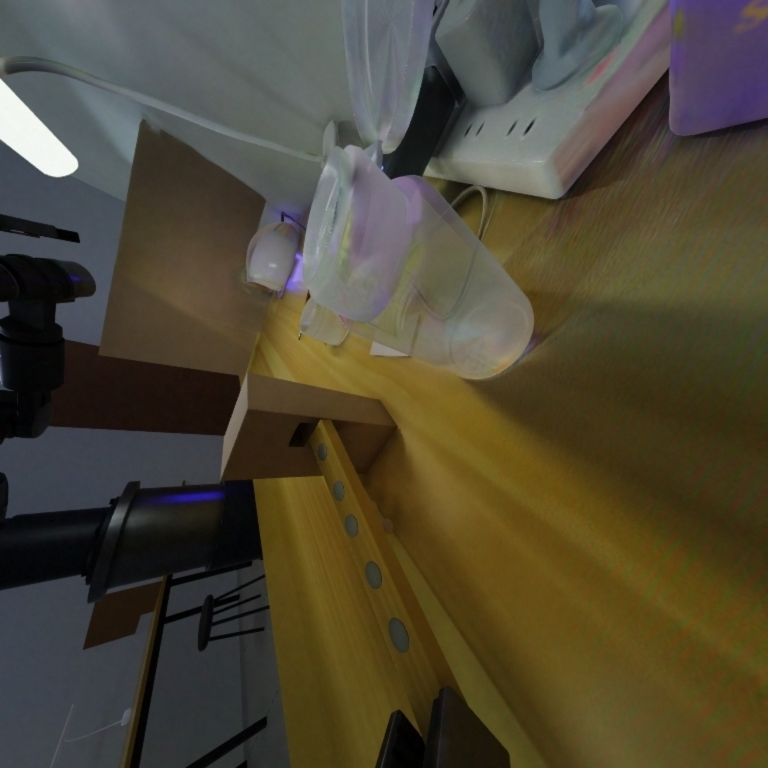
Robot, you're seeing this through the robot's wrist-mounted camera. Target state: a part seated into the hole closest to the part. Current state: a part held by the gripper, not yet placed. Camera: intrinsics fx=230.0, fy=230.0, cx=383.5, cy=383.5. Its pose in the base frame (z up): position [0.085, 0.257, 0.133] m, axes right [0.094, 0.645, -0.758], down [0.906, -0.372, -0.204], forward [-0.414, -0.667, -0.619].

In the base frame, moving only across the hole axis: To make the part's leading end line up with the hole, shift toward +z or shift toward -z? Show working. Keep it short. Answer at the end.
Move to the right ≈ -11.4 mm, along [-0.29, 0.45, -0.84]
Move away from the viewer ≈ 3.7 mm, along [0.45, -0.71, -0.54]
z: -11.4 × -0.84 + 3.7 × -0.54 = 7.6 mm
Answer: +z
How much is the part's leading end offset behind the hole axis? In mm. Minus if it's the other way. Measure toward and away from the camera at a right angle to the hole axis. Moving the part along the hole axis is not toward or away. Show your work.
Leading end at [319, 428], hole at [301, 435]
Gap along the axis ≈ 3.0 mm
Pushed straight in, it lands at [318, 425]
Its miss has a component of 3.9 px toward the viewer
Scale that way ≈ 1.07 px/mm
Offset = 3.9 / 1.07 = 3.6 mm
Answer: -3.6
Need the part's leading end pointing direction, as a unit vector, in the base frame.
[-0.87, -0.47, 0.13]
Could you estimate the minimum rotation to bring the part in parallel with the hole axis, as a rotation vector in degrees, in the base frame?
[4, -6, 4]
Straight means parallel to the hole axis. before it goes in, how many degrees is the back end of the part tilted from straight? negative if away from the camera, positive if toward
-8°
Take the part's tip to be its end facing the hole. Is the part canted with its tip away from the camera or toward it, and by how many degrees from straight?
Tip toward the camera, 8°
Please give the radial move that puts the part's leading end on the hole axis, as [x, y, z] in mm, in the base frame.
[5.0, -7.8, 7.6]
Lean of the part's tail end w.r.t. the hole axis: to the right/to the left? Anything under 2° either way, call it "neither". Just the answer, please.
right
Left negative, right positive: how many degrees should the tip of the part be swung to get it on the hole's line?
4°
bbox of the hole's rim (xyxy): [287, 422, 316, 447]
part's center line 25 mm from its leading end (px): [333, 461]
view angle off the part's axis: 55°
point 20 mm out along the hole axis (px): [307, 460]
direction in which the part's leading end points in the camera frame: [-0.49, -0.64, 0.59]
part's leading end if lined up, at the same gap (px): [302, 438]
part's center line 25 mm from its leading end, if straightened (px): [329, 460]
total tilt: 9°
